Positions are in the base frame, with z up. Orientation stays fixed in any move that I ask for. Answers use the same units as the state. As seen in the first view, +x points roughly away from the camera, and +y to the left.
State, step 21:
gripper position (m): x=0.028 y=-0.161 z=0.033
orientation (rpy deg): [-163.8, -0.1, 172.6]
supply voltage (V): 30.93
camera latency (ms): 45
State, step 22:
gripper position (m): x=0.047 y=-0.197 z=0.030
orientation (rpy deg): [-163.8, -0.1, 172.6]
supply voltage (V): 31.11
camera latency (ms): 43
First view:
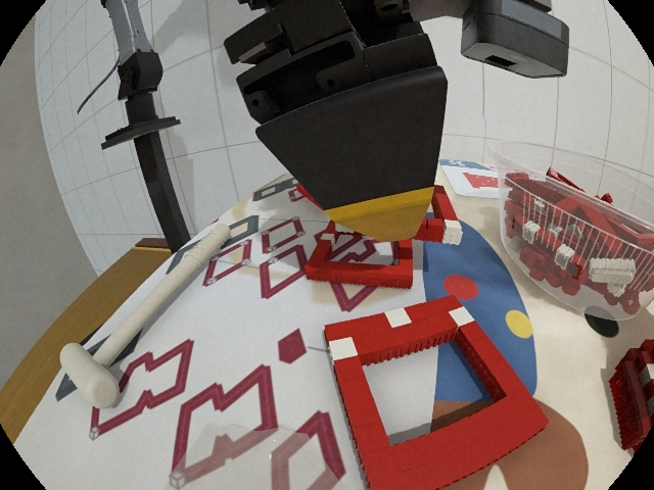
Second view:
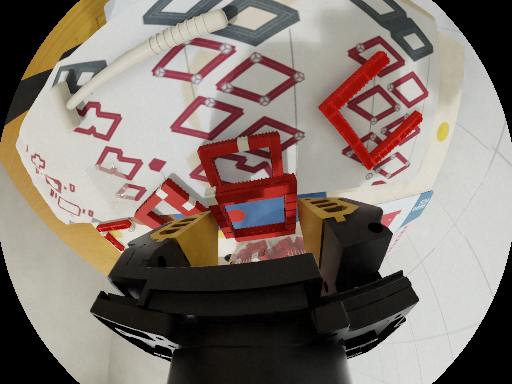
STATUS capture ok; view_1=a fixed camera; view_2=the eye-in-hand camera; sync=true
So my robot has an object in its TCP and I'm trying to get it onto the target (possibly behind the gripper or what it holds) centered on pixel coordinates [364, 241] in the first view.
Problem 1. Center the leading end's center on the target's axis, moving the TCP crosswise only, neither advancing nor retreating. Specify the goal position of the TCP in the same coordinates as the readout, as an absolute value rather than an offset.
x=0.045 y=-0.178 z=0.030
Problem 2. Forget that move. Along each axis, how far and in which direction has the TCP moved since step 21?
x=0.019 y=-0.036 z=-0.003
